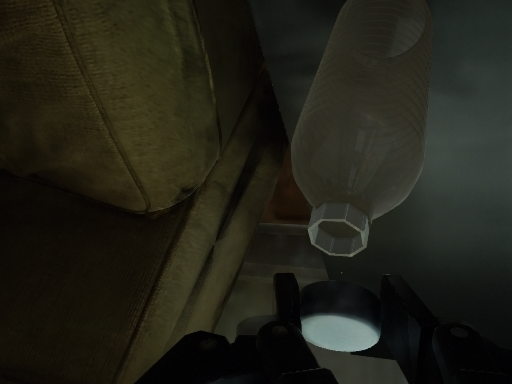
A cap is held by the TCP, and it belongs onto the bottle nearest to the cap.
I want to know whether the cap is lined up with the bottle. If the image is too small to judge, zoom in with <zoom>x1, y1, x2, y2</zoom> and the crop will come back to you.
<zoom>260, 190, 430, 360</zoom>
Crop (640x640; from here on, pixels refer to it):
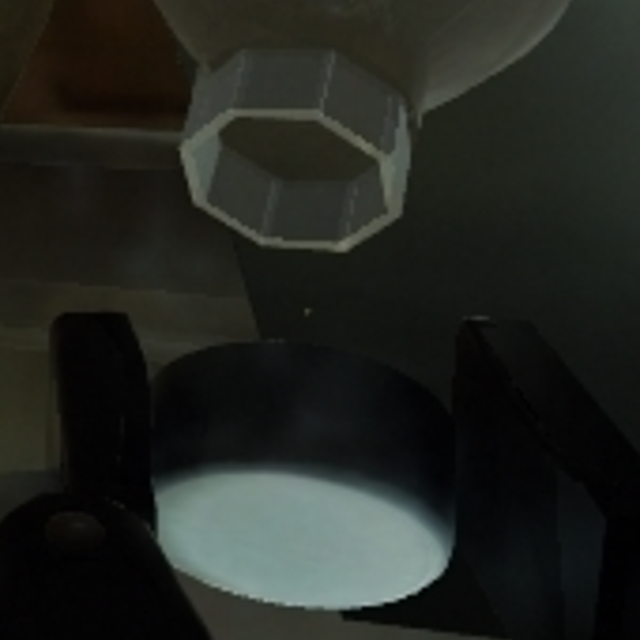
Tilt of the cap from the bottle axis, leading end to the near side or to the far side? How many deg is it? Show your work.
Leading end at [298, 419]
10 mm back along its center line: [288, 514]
If it were straight, that would be at [281, 510]
The difference has a component of 2.8 px to the far side
At about 5.32 px/mm, that's 2.8 / 5.32 = 0.5 mm
Its rear end leans asin(0.5 / 10) = 3° that way, so its leading end points to the near side
=> 3° to the near side
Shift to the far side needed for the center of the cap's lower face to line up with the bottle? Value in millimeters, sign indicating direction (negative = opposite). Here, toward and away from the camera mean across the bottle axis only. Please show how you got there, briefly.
Leading end at [298, 419], bottle at [288, 182]
Gap along the axis ≈ 27.6 mm
Pushed straight on, it lands at [336, 203]
Its miss has a component of 10.7 px to the far side
Scale that way ≈ 5.83 px/mm
Offset = 10.7 / 5.83 = 1.8 mm
=> -1.8
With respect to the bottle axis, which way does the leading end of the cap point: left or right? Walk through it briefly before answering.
Leading end at [298, 419]
10 mm back along its center line: [288, 514]
If it were straight, that would be at [281, 510]
The difference has a component of 6.9 px right
At about 10.94 px/mm, that's 6.9 / 10.94 = 0.6 mm
Its rear end leans asin(0.6 / 10) = 3° that way, so its leading end points left
=> Left
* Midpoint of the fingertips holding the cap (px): [289, 407]
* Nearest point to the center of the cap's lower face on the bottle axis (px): [244, 396]
